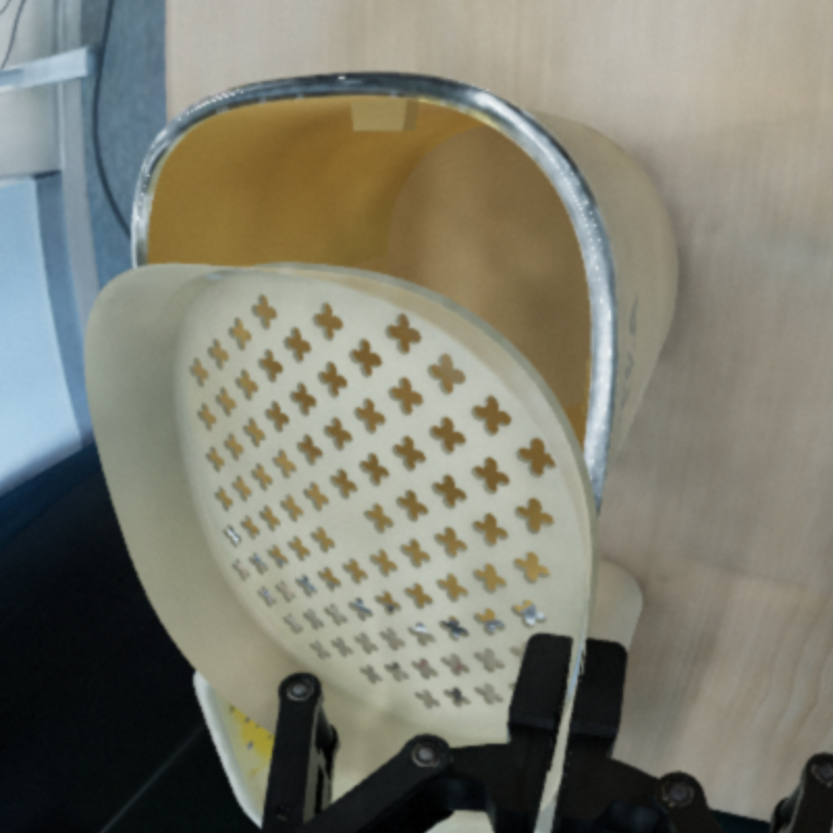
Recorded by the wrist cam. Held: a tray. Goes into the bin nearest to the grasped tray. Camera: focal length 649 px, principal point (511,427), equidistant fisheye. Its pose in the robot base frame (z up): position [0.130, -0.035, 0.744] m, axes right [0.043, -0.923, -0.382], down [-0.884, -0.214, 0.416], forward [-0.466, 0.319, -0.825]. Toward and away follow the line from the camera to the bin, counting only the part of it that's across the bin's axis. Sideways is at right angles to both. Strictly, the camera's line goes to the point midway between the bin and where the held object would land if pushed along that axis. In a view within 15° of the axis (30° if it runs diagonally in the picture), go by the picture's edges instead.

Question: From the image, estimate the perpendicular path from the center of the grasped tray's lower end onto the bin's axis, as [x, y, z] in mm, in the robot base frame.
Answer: [27.6, 17.3, 0.0]
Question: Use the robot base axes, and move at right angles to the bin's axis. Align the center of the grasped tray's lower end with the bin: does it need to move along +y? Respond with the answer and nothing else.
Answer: yes
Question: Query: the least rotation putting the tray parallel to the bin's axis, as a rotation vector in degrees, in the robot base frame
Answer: [3, -1, 0]
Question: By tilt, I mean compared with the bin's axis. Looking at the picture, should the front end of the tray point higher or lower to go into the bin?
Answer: higher
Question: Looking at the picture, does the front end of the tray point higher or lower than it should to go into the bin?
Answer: lower
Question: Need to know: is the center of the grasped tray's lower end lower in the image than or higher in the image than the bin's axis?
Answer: lower
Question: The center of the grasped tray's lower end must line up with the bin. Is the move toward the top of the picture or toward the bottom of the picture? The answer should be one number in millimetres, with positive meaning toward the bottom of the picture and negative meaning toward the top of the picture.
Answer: -32.1
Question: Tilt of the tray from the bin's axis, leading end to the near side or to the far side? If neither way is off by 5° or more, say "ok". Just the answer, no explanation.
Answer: ok
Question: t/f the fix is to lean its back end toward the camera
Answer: true
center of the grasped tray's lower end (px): (353,527)
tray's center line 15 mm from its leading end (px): (313,560)
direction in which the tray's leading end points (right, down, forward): [0.43, -0.39, 0.81]
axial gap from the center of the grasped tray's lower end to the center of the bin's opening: 13.1 mm
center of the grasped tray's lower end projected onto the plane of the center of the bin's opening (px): (382,499)
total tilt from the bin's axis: 3°
